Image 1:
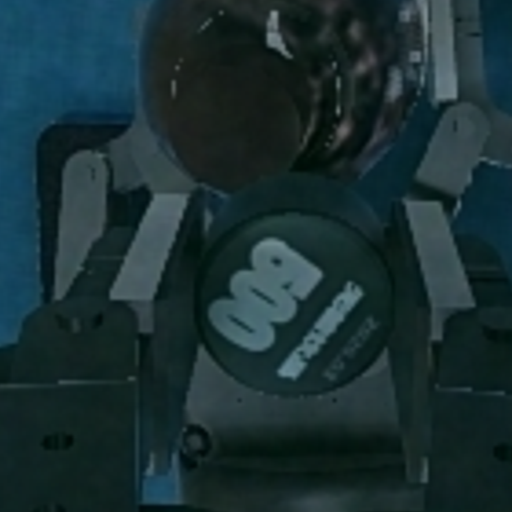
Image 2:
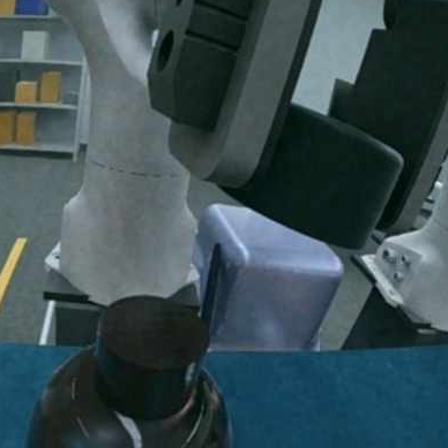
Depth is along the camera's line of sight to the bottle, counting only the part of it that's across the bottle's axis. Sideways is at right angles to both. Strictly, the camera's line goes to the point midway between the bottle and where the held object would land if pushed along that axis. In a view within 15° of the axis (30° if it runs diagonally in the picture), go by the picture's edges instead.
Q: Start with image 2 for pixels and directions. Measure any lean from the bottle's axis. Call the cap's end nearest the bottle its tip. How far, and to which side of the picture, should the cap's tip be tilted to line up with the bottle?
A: 6° to the right
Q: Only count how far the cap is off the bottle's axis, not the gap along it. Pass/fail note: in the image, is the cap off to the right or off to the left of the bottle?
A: Off to the right
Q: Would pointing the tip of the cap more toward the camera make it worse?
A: Yes
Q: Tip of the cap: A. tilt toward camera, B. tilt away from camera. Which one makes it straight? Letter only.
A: B
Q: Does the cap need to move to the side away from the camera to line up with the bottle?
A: Yes
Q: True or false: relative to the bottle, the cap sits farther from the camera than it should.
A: False
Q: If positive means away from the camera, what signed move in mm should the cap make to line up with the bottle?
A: +0.6 mm
